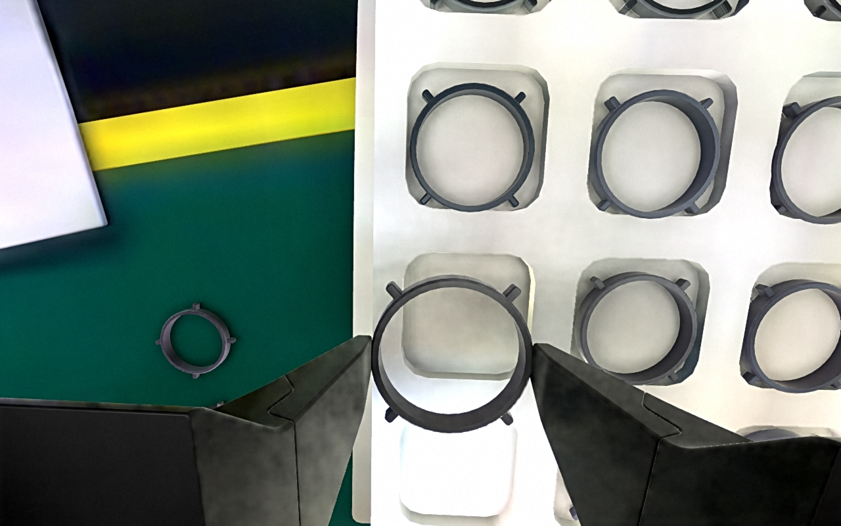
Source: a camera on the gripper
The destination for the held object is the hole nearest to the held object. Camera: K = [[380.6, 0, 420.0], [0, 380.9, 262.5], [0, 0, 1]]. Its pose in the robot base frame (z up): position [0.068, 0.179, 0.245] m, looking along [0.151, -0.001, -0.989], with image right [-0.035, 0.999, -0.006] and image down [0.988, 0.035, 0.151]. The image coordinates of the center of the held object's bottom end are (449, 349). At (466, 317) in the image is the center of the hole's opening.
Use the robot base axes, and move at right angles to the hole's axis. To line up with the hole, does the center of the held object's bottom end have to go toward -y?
no

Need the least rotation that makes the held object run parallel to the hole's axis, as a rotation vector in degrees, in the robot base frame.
[0, 0, 0]
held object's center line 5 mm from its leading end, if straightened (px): (451, 356)
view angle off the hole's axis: 18°
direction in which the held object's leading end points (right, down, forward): [0.00, -0.14, 0.99]
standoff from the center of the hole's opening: 37.5 mm
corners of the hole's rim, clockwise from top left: (403, 249), (538, 254), (527, 382), (399, 377)

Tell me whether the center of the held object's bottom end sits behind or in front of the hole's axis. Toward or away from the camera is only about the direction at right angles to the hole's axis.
in front

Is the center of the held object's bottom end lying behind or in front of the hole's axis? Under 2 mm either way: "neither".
in front

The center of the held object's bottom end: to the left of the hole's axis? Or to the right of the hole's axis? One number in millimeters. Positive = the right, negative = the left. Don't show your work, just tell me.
-8.7

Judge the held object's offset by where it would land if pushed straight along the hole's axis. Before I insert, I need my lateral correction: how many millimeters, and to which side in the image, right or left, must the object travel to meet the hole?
8.7 mm, right
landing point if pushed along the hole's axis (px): (443, 314)
